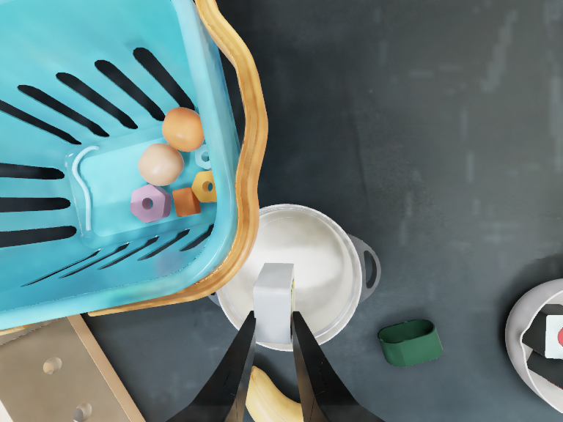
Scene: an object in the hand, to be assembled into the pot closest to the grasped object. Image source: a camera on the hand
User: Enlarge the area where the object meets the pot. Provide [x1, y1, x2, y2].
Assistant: [100, 112, 410, 422]
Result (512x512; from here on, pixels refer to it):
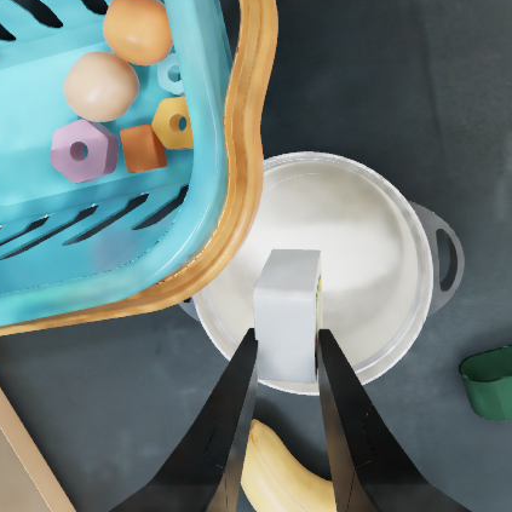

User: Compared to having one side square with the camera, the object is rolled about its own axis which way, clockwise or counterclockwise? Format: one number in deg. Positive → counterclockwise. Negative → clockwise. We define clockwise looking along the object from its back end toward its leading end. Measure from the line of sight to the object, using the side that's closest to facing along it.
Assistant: 15

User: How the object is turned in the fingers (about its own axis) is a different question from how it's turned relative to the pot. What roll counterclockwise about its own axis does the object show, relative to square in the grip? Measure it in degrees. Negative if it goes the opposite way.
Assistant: 4

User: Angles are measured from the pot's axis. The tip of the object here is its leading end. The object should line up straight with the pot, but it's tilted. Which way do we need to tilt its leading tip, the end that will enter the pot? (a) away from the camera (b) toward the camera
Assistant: a

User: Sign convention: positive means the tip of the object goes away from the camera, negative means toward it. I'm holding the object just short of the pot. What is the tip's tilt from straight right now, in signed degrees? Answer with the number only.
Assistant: -11

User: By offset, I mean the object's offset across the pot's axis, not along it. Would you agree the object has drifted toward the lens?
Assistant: No
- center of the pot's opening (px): [307, 274]
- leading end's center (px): [298, 285]
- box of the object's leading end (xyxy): [273, 247, 322, 323]
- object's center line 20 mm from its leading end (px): [291, 312]
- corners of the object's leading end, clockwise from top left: [273, 247], [321, 248], [322, 323], [276, 321]
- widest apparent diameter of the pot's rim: 241 px
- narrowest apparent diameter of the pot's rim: 233 px
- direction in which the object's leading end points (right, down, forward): [0.13, -0.21, 0.97]
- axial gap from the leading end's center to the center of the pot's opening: 9.8 mm
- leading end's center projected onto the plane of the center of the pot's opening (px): [300, 278]
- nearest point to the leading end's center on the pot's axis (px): [306, 280]
